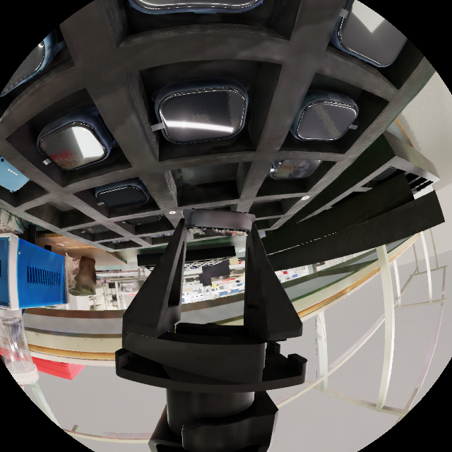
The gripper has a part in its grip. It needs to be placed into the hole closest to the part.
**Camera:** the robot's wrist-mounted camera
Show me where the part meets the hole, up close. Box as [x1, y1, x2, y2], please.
[90, 120, 290, 320]
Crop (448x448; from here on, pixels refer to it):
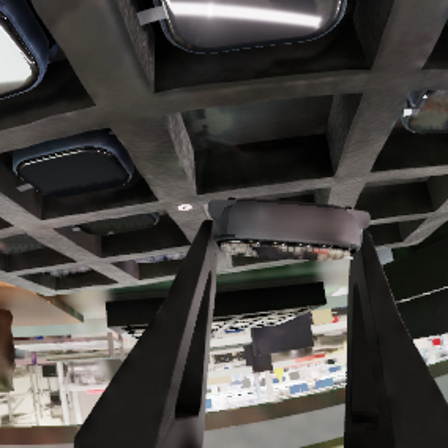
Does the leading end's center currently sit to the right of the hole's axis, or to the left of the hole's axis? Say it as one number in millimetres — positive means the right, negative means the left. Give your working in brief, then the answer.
Leading end at [286, 209], hole at [264, 150]
Gap along the axis ≈ 22.4 mm
Pushed straight in, it lands at [277, 148]
Its miss has a component of 12.9 px to the right
Scale that way ≈ 2.92 px/mm
Offset = 12.9 / 2.92 = 4.4 mm
=> 4.4
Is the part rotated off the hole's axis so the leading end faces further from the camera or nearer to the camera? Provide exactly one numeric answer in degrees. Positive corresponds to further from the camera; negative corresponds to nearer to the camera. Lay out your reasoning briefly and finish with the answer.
If it were straight, the part would be seen about 70° from end-on
It's seen about 77° from end-on
Its rear end leans 77 - 70 = 7° further from the camera, so its leading end points nearer to the camera
=> -7
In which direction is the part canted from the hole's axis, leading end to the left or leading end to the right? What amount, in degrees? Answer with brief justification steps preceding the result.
Leading end at [286, 209]
10 mm back along its center line: [285, 240]
If it were straight, that would be at [291, 239]
The difference has a component of 6.6 px to the left
At about 3.15 px/mm, that's 6.6 / 3.15 = 2.1 mm
Its rear end leans asin(2.1 / 10) = 12° that way, so its leading end points to the right
=> right, 12 deg
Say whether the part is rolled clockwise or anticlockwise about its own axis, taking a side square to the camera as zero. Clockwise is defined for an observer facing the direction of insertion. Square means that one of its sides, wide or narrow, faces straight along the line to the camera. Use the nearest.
clockwise
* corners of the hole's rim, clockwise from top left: [160, 114], [364, 91], [334, 177], [195, 195]
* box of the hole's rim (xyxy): [160, 91, 364, 195]
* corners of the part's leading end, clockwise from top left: [224, 191], [358, 202], [334, 223], [229, 215]
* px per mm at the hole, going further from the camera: 1.4
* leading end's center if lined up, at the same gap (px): [273, 211]
